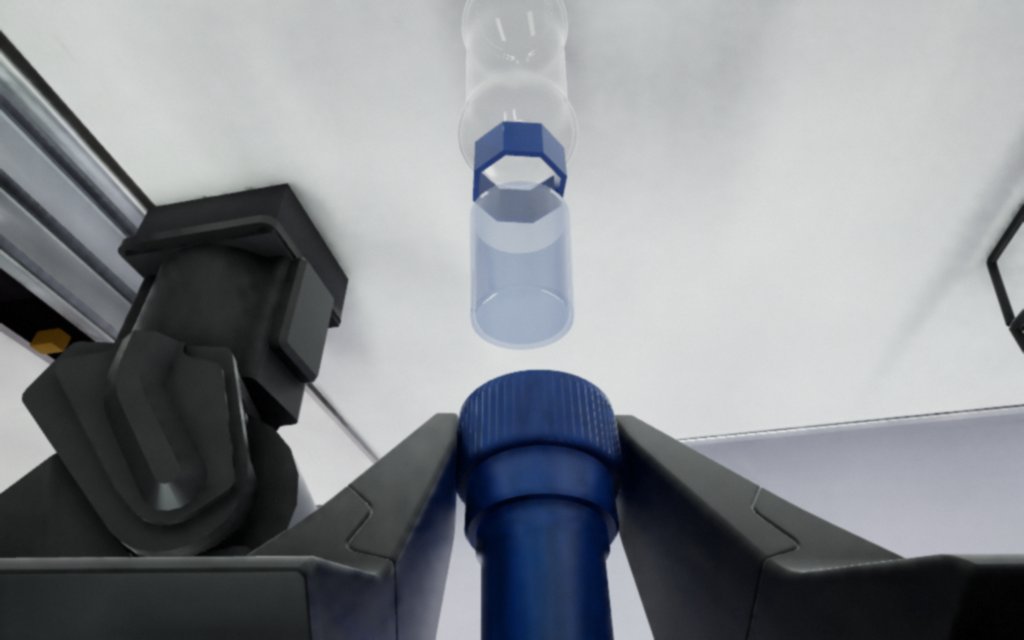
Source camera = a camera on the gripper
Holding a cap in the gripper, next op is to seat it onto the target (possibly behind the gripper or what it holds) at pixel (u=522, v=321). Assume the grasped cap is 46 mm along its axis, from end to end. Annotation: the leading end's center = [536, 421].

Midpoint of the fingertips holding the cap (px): [521, 441]
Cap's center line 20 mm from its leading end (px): [541, 523]
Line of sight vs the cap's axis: 51.3 degrees
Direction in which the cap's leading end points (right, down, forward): [-0.01, -0.67, 0.74]
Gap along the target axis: 20 mm
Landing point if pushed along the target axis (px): [532, 333]
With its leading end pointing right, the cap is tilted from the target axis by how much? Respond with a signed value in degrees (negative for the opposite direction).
-0.5
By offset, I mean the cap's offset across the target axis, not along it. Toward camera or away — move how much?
4 mm toward the camera.
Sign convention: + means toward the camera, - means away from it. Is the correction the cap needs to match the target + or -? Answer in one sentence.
The correction is +.
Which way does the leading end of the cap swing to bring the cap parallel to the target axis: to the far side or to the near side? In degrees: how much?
10.7 degrees to the near side
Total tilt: 10.7 degrees
